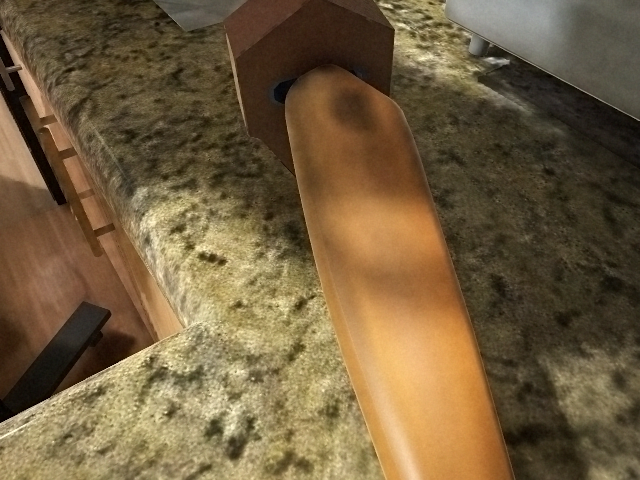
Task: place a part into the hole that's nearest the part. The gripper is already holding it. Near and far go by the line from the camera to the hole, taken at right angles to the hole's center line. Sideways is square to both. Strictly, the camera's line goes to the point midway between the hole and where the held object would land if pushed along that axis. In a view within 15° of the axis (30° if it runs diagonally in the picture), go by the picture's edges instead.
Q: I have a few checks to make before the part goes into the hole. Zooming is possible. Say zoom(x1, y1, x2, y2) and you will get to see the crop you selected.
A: zoom(210, 0, 580, 370)
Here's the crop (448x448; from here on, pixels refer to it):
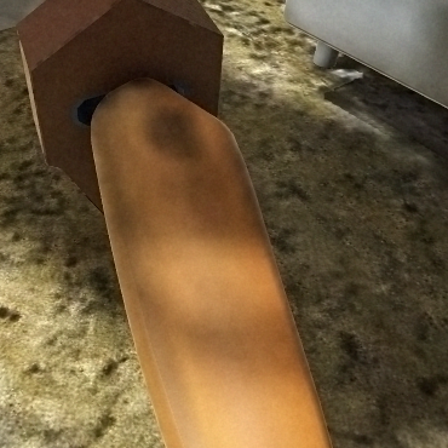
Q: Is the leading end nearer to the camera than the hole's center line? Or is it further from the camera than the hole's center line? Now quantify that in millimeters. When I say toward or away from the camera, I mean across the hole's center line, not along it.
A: Nearer, 3.2 mm
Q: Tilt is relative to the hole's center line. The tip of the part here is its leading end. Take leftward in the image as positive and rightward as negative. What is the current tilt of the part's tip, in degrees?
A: -5°
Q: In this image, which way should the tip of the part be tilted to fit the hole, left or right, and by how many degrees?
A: Left, 5 degrees
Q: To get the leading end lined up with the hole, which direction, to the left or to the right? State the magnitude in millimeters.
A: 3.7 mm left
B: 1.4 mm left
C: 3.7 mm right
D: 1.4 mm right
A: A
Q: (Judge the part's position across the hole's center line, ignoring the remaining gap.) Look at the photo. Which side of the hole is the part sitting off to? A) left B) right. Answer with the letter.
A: B
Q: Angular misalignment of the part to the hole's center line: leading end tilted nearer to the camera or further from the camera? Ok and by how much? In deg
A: Further, 7°
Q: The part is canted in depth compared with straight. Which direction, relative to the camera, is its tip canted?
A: Away from the camera
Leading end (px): (140, 92)
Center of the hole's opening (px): (131, 104)
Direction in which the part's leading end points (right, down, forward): [-0.13, -0.69, 0.71]
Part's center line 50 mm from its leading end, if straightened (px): (195, 204)
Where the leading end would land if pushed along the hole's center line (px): (138, 90)
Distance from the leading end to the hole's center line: 4.9 mm
